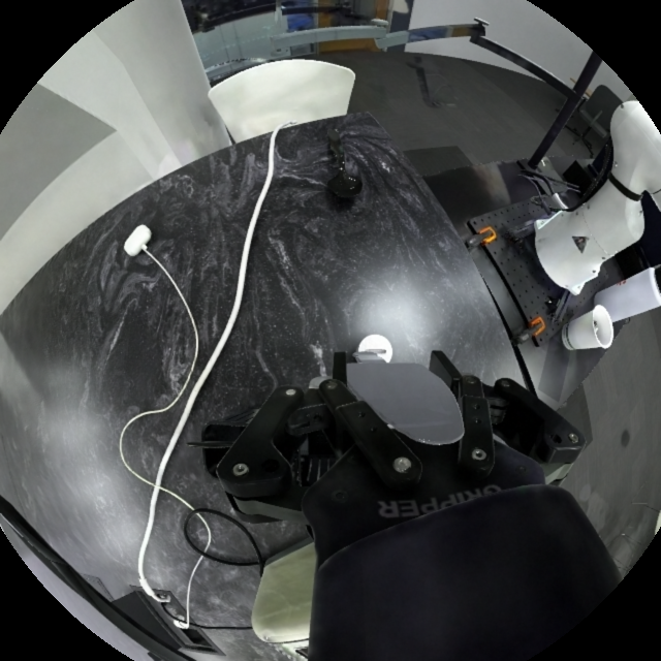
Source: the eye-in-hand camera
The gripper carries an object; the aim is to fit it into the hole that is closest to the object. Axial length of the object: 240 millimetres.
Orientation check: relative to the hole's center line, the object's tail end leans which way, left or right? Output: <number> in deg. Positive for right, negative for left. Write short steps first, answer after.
Leading end at x=363, y=352
50 mm back along its center line: x=368, y=357
If it were straight, that would be at x=369, y=346
The difference has a component of 0.7 px left
At about 0.99 px/mm, that's 0.7 / 0.99 = 0.7 mm
Its tail end leans asin(0.7 / 50) = 1° that way, so its leading end points right
Final answer: -1

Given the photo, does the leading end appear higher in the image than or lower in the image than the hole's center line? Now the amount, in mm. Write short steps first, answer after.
Leading end at x=363, y=352, hole at x=375, y=351
Gap along the axis ≈ 0.8 mm
Pushed straight in, it lands at x=363, y=352
Its miss has a component of 1.0 px toward the bottom of the picture
Scale that way ≈ 0.84 px/mm
Offset = 1.0 / 0.84 = 1.2 mm
Final answer: lower, 1.2 mm

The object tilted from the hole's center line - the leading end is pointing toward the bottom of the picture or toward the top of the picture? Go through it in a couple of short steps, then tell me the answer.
Leading end at x=363, y=352
50 mm back along its center line: x=368, y=357
If it were straight, that would be at x=369, y=346
The difference has a component of 10.8 px toward the bottom of the picture
At about 1.0 px/mm, that's 10.8 / 1.0 = 10.8 mm
Its tail end leans asin(10.8 / 50) = 12° that way, so its leading end points toward the top of the picture
Final answer: up
